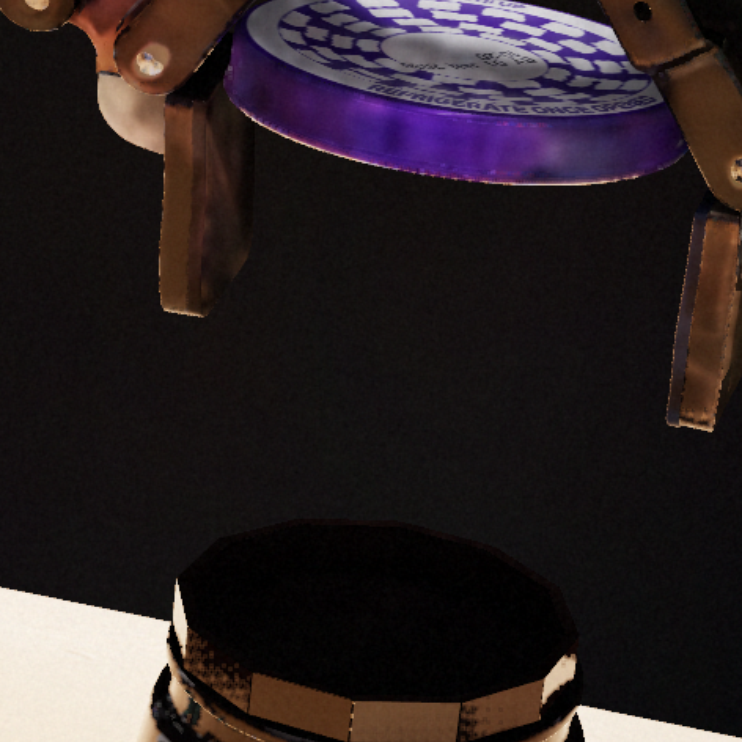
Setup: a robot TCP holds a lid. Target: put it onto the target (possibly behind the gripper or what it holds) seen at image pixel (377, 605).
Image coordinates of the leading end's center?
x=456, y=111

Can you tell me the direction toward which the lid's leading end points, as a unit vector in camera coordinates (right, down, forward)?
[-0.12, 0.92, 0.37]

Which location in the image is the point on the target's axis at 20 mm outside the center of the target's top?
x=391, y=483

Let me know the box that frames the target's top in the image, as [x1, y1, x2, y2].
[177, 517, 575, 702]

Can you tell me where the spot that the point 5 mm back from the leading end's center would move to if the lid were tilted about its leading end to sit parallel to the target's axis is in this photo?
x=460, y=78

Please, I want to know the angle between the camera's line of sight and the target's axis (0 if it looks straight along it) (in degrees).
63°

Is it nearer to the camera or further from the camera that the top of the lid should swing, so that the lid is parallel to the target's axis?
Nearer

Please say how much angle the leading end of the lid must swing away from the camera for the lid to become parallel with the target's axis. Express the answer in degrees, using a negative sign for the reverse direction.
4

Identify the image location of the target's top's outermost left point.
x=177, y=582

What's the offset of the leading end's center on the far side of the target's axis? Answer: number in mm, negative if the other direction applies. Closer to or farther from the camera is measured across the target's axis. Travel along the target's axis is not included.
11

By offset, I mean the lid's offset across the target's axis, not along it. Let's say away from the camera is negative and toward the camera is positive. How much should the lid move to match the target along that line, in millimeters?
+11 mm

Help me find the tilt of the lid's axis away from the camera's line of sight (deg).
74°

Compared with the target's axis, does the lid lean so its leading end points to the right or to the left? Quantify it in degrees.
Left, 1°

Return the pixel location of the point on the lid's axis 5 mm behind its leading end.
x=461, y=77

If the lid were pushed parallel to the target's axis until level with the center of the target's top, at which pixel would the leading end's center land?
x=402, y=574
